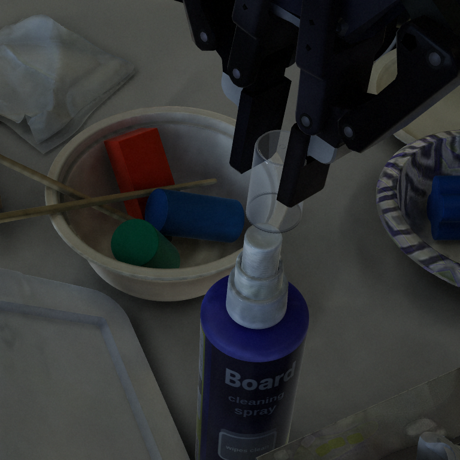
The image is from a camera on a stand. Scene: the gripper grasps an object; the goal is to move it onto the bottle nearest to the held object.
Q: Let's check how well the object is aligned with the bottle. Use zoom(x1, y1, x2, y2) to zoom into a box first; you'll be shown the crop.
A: zoom(180, 120, 330, 270)
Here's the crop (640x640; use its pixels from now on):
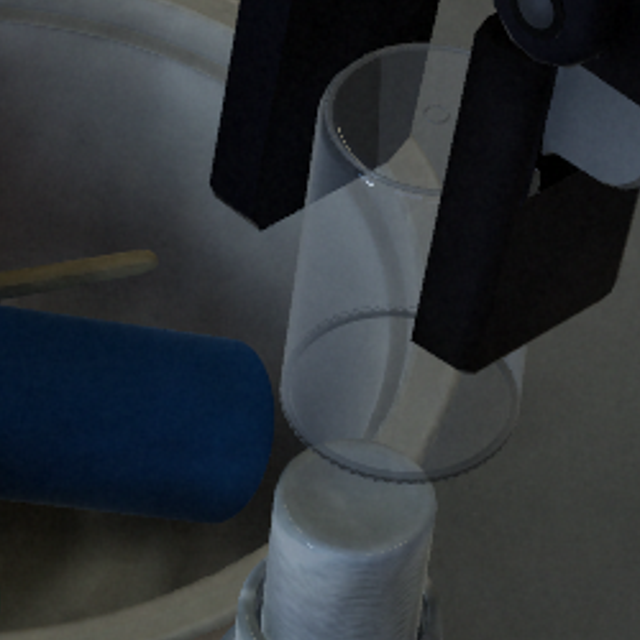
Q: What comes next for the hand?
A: Shift the object 3.1 mm left. Then guide it straight on.
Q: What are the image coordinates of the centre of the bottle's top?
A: [356, 493]
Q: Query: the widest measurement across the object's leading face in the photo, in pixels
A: 240
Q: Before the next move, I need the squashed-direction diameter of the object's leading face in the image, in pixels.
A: 172
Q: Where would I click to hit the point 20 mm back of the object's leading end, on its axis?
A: [418, 248]
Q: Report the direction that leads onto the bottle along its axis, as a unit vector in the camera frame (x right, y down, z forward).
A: [-0.05, 0.68, 0.73]
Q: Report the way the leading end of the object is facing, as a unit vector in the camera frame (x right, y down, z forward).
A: [-0.06, 0.67, 0.74]
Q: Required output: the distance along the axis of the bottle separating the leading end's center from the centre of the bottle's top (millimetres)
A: 14.8
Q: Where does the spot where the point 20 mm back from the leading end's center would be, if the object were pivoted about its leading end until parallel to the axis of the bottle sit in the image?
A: [417, 247]
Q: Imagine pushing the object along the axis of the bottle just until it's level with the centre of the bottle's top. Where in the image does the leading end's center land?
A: [387, 499]
